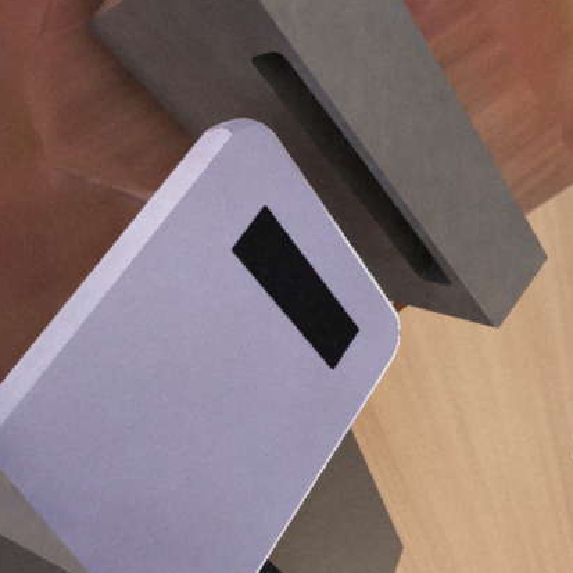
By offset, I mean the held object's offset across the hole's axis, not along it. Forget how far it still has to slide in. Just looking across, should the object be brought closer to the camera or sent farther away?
closer
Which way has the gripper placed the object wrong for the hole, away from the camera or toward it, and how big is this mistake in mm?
Away from the camera, 1.7 mm.
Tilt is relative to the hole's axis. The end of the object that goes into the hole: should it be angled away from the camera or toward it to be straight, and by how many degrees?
Toward the camera, 11°
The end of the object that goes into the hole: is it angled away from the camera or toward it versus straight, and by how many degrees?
Away from the camera, 11°
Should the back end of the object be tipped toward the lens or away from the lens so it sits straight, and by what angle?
Away from the lens, 11°
